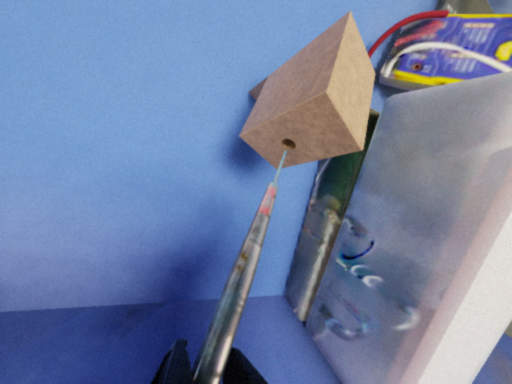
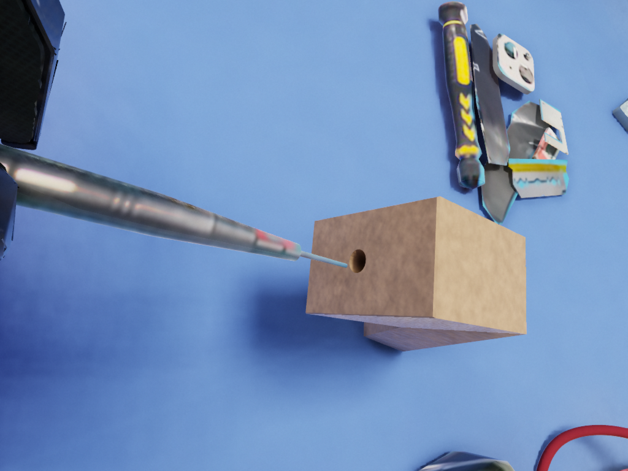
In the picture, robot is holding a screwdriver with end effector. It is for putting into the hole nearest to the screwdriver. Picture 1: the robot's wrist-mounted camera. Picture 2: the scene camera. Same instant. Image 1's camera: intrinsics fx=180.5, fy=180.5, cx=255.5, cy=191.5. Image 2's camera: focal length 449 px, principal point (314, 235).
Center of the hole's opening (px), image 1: (288, 144)
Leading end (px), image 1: (285, 151)
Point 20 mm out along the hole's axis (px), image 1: (276, 179)
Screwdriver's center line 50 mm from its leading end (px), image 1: (249, 254)
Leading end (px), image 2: (346, 265)
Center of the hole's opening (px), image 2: (357, 261)
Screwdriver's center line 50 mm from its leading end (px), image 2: (189, 223)
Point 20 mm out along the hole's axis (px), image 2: (305, 247)
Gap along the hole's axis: 2.3 mm
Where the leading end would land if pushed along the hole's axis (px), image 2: (351, 267)
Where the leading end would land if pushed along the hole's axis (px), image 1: (287, 147)
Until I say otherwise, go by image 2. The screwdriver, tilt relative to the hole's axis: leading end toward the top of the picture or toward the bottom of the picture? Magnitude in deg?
Down, 1°
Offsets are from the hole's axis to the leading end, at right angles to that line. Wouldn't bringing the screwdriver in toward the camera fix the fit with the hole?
Yes
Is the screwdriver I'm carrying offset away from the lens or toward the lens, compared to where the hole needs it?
It's offset away from the lens.
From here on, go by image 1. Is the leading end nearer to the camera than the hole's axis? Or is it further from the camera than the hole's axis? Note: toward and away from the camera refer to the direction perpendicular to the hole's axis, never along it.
Further
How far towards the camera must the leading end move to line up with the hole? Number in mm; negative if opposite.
2.8
